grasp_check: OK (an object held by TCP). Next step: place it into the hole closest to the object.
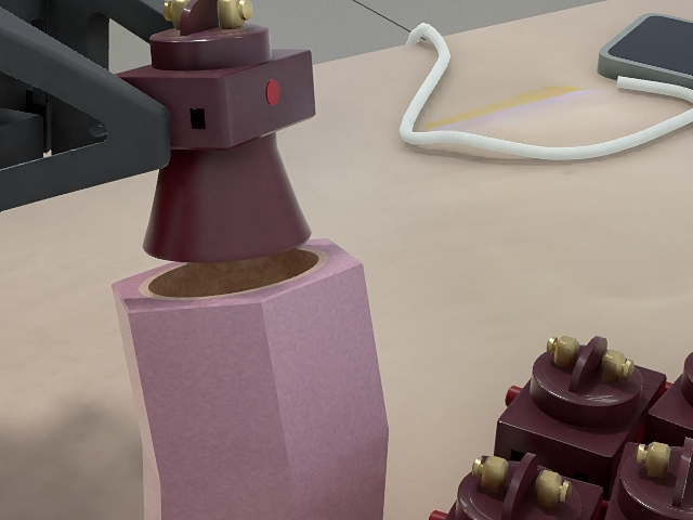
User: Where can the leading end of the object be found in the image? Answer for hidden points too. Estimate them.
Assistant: (227, 241)
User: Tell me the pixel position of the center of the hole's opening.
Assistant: (233, 272)
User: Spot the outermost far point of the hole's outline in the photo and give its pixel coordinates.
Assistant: (230, 254)
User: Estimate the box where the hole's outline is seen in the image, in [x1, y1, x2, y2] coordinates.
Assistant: [148, 248, 318, 297]
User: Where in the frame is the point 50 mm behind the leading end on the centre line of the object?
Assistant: (210, 49)
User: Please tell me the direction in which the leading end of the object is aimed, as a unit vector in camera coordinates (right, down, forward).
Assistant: [0.07, 0.97, 0.25]
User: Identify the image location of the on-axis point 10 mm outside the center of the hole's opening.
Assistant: (227, 235)
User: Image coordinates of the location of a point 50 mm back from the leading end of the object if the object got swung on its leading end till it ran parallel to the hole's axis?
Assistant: (194, 51)
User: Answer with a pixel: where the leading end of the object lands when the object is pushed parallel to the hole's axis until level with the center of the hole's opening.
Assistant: (232, 269)
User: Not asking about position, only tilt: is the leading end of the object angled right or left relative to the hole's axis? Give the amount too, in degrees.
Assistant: left, 5 deg
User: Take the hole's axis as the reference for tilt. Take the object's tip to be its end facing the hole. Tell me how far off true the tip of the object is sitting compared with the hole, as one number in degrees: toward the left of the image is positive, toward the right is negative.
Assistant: 5°
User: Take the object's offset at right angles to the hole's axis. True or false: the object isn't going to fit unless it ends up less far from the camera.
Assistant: True
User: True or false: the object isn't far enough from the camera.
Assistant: False
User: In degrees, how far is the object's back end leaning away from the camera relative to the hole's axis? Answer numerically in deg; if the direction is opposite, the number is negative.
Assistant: -2
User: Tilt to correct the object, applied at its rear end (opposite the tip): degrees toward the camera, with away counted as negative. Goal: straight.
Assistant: -2°
